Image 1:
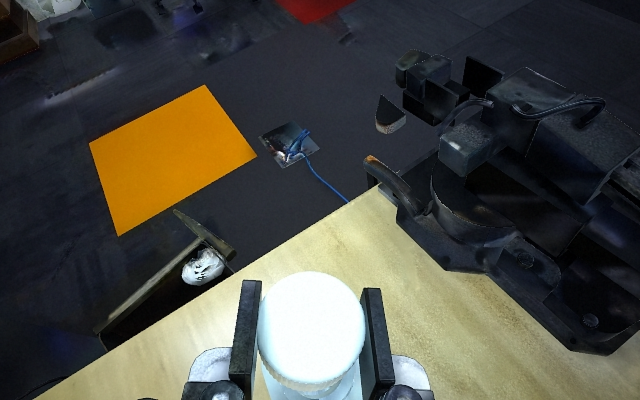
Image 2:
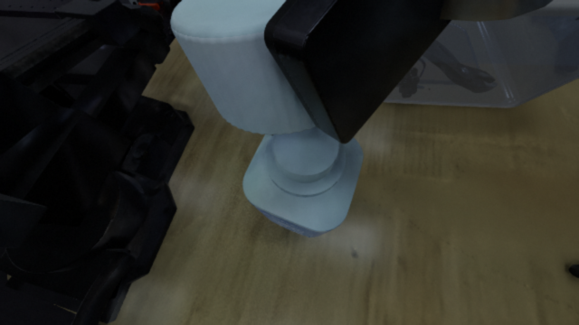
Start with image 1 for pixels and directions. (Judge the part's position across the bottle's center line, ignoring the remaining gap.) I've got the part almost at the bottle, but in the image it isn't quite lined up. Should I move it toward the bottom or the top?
bottom

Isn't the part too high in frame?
Yes

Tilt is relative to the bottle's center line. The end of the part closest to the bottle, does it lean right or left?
It leans left.

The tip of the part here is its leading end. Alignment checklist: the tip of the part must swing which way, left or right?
right

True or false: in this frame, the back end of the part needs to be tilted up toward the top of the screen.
True

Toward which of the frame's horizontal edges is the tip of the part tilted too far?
Toward the top edge

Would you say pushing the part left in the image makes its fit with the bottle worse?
No

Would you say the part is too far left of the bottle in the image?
No
